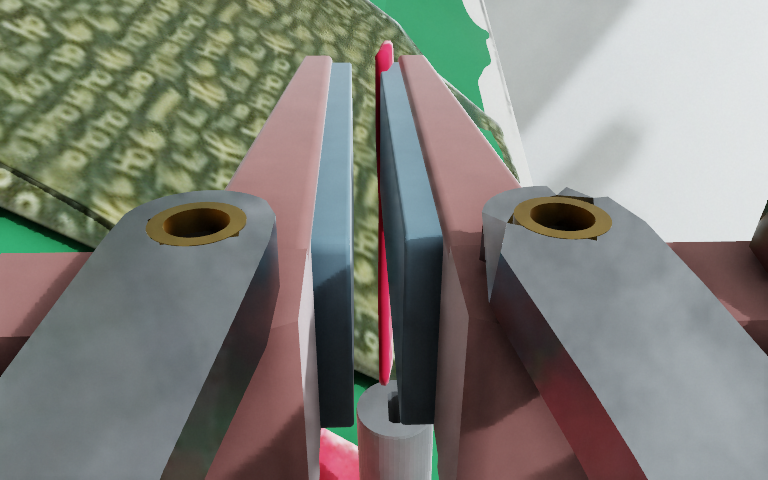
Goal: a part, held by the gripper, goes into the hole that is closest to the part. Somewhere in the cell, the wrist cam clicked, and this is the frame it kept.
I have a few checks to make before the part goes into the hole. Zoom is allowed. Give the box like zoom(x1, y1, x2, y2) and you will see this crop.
zoom(250, 190, 500, 440)
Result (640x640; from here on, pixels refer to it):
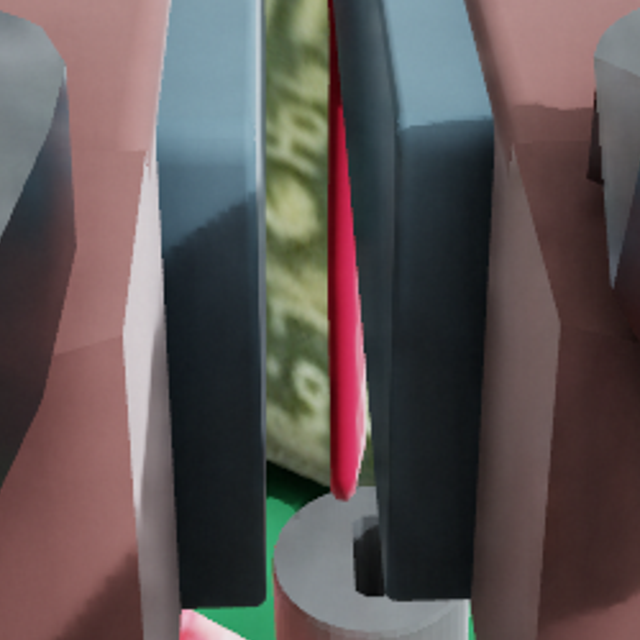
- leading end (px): (348, 478)
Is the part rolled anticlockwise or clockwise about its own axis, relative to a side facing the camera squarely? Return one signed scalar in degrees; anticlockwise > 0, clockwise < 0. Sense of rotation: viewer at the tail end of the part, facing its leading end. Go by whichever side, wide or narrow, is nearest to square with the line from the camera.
-10
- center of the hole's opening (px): (371, 555)
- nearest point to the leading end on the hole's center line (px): (371, 522)
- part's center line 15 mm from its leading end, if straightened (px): (346, 320)
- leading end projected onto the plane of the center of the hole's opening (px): (348, 510)
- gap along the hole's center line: 3.3 mm
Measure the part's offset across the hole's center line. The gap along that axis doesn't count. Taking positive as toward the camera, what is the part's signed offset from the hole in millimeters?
-4.6 mm
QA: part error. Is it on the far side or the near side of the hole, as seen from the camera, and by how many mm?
Far side, 4.6 mm
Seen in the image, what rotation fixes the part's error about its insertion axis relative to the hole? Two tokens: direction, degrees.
anticlockwise 12
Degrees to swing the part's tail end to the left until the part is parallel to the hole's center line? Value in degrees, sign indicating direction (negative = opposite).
1
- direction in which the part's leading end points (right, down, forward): [0.00, 0.90, 0.44]
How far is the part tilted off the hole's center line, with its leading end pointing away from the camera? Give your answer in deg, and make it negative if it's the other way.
-6
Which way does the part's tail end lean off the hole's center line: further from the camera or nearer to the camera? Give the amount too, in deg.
6° further
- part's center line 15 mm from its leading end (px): (348, 307)
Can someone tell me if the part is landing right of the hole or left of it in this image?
It's landing left of it.
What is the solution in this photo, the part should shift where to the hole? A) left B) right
B
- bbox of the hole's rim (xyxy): [352, 515, 392, 597]
